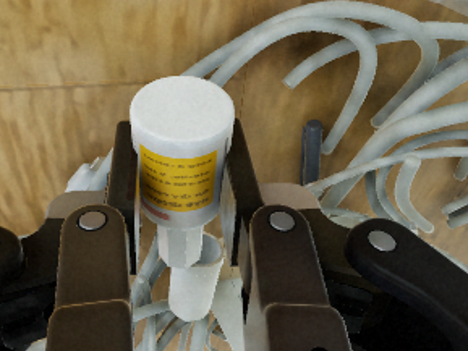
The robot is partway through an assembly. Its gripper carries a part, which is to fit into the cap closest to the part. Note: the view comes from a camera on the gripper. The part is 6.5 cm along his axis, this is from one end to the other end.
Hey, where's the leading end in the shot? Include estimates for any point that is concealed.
(180, 249)
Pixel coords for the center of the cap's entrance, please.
(198, 248)
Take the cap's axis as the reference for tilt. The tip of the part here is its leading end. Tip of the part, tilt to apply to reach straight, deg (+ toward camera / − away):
16°
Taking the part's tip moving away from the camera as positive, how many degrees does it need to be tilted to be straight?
-16°
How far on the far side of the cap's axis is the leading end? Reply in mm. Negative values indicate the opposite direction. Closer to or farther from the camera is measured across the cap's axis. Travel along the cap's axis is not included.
-11
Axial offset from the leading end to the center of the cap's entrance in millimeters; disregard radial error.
8 mm
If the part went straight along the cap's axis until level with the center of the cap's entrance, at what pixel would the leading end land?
(177, 266)
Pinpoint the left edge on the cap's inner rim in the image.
(176, 244)
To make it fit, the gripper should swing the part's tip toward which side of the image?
Left
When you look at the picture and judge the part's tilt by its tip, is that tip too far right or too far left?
The tip is too far right.
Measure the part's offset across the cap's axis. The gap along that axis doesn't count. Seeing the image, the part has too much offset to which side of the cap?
The left
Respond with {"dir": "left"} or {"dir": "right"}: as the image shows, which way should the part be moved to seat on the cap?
{"dir": "right"}
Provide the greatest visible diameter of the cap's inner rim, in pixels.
45 px
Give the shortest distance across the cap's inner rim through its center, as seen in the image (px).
31 px
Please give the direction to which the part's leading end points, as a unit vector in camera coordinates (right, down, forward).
[-0.02, 0.73, 0.68]
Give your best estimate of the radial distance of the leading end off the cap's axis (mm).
12 mm
